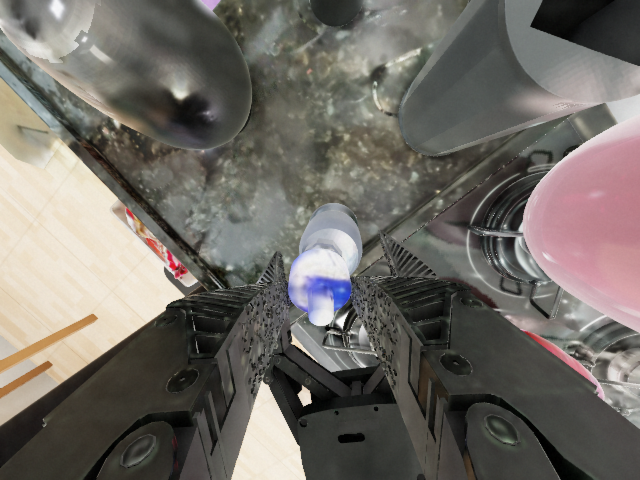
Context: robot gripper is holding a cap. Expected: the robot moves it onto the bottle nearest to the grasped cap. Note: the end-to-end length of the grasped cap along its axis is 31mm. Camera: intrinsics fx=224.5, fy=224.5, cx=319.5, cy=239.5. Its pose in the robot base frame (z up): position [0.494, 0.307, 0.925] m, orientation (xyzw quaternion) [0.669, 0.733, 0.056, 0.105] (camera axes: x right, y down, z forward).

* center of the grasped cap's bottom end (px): (319, 273)
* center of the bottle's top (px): (322, 262)
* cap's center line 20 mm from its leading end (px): (320, 299)
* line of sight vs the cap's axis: 34 degrees
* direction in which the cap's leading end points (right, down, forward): [-0.03, -0.43, 0.90]
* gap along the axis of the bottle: 17 mm
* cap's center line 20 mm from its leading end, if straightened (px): (315, 290)
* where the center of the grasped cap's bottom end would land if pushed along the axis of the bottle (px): (321, 262)
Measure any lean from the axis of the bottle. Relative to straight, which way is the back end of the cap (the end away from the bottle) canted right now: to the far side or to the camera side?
Far side
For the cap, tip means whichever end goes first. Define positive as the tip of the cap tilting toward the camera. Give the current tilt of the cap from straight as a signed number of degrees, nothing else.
11
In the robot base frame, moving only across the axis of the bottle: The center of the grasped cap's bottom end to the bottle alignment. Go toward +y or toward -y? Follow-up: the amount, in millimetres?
0 mm
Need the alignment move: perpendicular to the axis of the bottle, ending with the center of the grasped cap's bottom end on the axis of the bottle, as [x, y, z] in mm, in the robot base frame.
[-0.3, 0.3, 0.0]
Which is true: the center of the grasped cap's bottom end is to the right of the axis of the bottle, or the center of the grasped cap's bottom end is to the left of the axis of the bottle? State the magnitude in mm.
0 mm
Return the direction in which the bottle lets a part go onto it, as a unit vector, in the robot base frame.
[0.00, 0.00, -1.00]
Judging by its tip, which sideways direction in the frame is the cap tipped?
Left
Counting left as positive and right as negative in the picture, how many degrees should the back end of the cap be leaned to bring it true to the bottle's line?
9°
